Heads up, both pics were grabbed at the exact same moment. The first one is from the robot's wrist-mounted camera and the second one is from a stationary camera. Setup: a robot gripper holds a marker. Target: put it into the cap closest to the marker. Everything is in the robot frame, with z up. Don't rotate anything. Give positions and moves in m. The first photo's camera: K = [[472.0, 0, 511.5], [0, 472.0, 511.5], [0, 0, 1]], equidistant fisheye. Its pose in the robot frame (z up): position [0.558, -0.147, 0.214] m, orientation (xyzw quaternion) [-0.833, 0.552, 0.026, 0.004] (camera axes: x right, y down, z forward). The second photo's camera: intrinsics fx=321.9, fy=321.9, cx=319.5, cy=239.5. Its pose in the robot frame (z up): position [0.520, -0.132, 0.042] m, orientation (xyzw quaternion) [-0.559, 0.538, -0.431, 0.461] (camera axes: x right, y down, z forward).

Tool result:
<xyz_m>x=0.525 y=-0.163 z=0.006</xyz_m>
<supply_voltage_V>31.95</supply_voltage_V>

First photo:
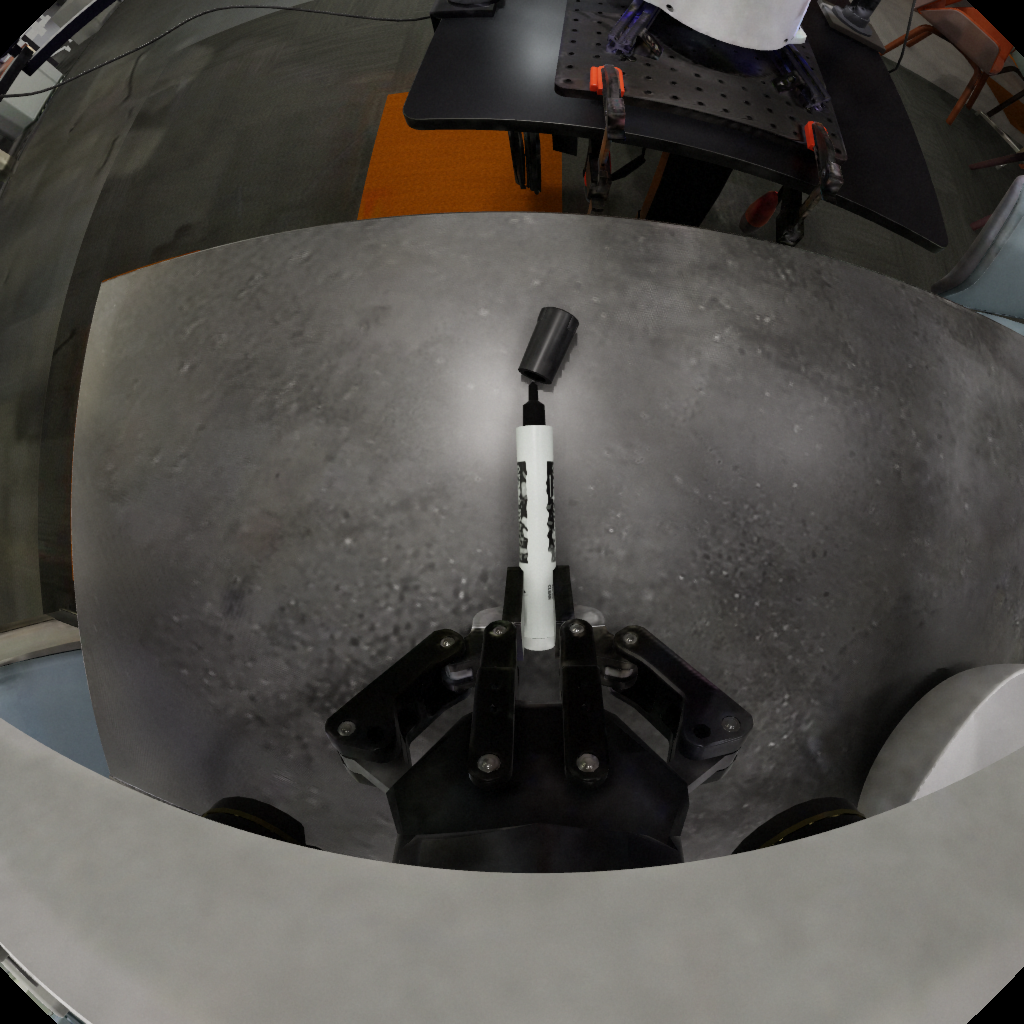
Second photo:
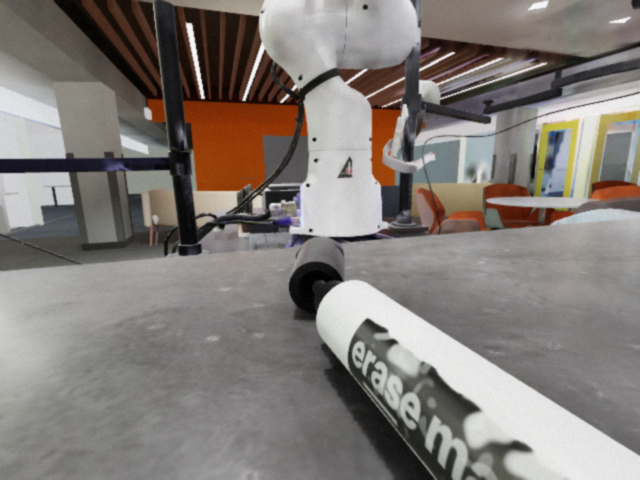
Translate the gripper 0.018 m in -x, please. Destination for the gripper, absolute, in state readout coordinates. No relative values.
x=0.507 y=-0.163 z=0.006
